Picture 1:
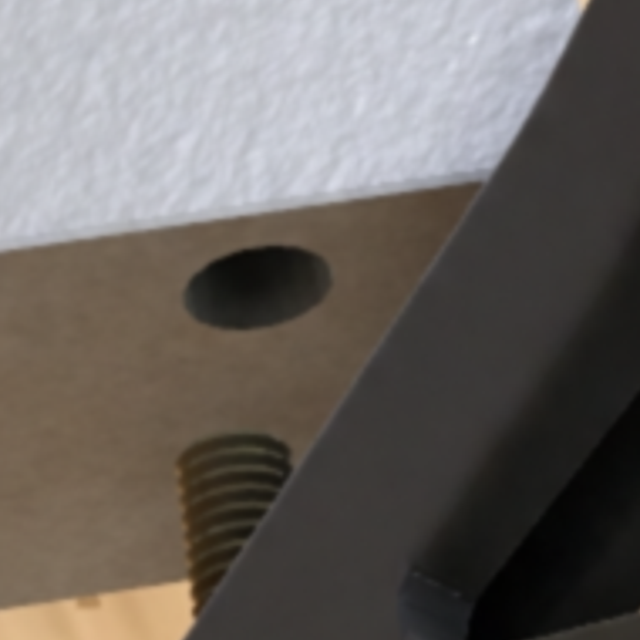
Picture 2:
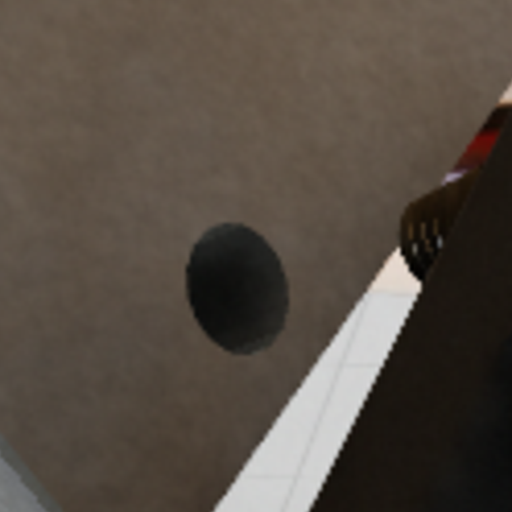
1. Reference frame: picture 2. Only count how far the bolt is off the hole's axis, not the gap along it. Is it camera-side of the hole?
No.
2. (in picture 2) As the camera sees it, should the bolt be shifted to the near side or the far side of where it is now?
the near side
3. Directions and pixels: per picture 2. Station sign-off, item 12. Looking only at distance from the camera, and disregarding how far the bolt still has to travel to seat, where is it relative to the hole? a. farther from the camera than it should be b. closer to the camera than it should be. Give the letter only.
a
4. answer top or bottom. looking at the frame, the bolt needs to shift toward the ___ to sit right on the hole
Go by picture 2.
top
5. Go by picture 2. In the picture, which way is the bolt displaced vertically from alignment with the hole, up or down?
Down
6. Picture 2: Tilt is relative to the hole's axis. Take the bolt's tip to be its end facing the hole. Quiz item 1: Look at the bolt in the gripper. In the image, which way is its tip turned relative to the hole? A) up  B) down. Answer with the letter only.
B
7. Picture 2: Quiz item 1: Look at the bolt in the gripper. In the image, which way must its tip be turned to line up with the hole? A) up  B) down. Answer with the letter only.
A
